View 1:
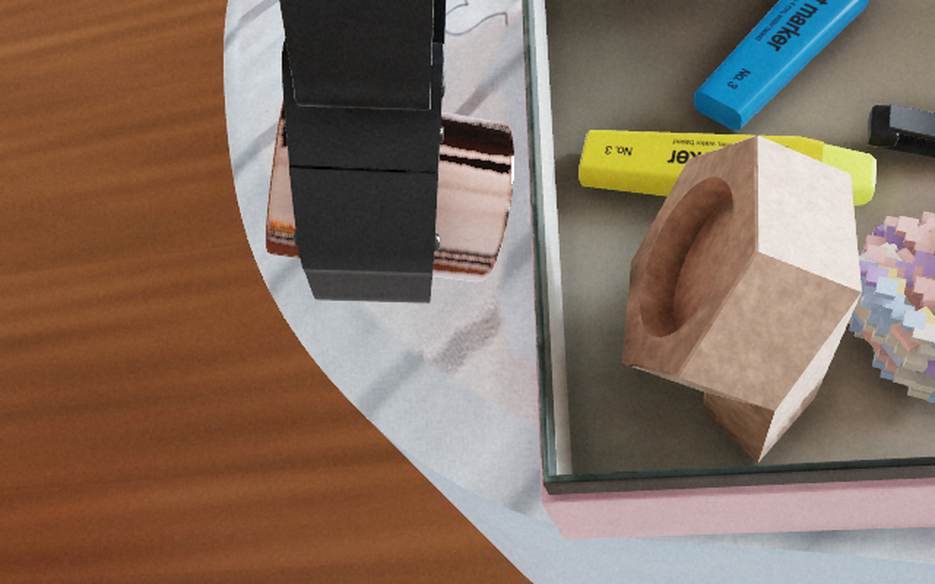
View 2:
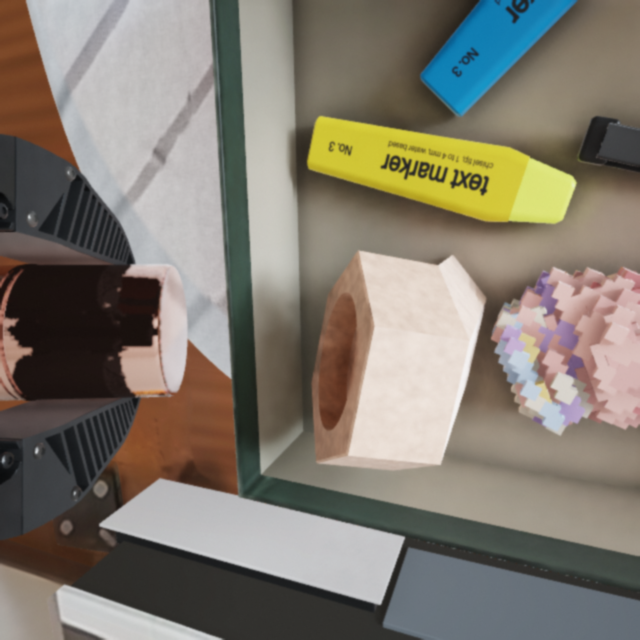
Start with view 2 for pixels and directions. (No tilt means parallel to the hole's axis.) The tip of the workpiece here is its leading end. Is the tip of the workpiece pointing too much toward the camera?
Yes

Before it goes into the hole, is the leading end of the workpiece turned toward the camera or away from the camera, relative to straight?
toward

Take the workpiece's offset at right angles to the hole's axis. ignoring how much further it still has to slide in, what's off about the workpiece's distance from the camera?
it's too far

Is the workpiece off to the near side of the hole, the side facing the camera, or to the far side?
far

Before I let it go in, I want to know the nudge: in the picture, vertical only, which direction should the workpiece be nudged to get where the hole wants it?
Down

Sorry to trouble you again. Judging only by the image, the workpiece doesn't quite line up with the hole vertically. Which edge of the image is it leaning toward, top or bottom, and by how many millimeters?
Top, 2.5 mm

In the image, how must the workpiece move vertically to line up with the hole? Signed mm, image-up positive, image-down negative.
-2.5 mm

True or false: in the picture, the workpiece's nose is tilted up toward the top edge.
True

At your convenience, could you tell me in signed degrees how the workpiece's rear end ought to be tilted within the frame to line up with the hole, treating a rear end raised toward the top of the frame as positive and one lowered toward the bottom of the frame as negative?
+9°
